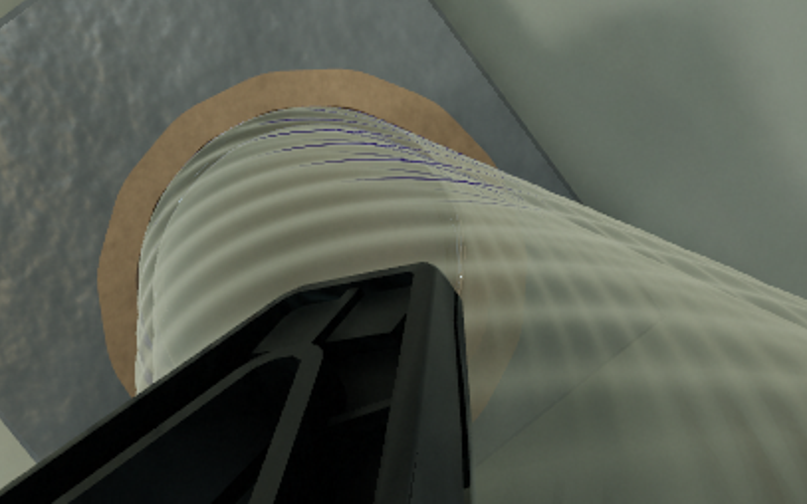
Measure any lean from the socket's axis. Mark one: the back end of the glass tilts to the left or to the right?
right
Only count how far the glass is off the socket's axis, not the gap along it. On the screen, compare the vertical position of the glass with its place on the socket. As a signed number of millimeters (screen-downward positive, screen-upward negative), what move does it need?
+4 mm
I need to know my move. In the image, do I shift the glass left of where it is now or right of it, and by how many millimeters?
Right of it, 2 mm
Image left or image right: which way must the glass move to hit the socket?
Image right
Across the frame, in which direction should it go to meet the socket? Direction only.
right
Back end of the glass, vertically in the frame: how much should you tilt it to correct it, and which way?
9.5°, up
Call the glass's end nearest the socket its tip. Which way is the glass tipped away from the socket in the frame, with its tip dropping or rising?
rising
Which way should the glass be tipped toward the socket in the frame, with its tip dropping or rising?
dropping
